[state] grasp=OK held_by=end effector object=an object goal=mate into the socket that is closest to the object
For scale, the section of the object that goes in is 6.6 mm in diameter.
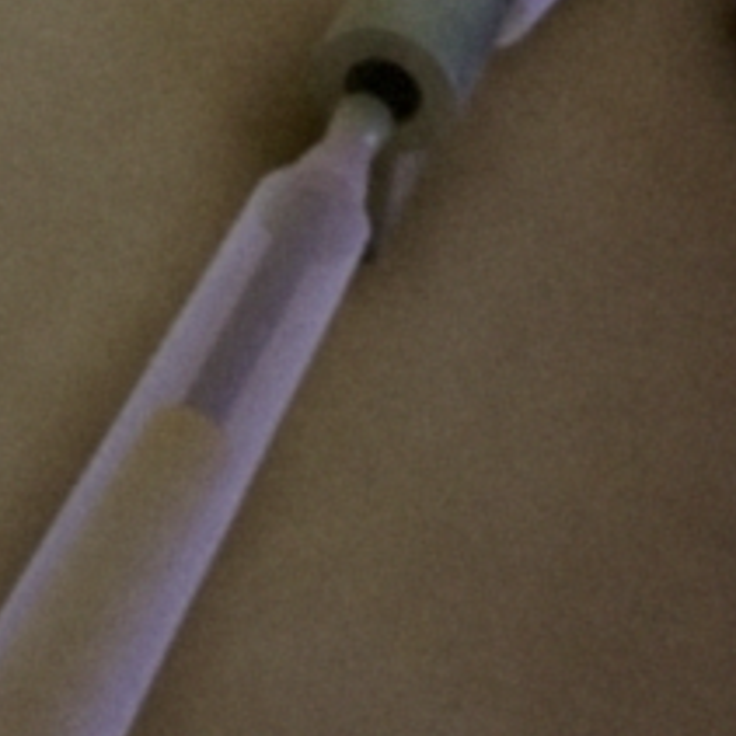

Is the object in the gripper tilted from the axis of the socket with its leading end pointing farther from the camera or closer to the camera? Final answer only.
farther
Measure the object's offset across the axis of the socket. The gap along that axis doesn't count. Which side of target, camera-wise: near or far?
Far.
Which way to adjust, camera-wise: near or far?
Near.
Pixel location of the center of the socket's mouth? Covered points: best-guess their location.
[382, 92]
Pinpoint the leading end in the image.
[365, 116]
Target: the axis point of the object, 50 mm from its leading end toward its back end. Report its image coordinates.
[156, 498]
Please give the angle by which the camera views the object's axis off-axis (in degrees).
38°
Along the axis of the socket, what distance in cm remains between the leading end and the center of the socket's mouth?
0.21 cm
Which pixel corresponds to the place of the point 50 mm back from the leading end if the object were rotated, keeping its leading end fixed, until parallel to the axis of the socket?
[138, 514]
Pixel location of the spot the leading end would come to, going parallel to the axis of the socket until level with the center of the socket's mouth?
[372, 104]
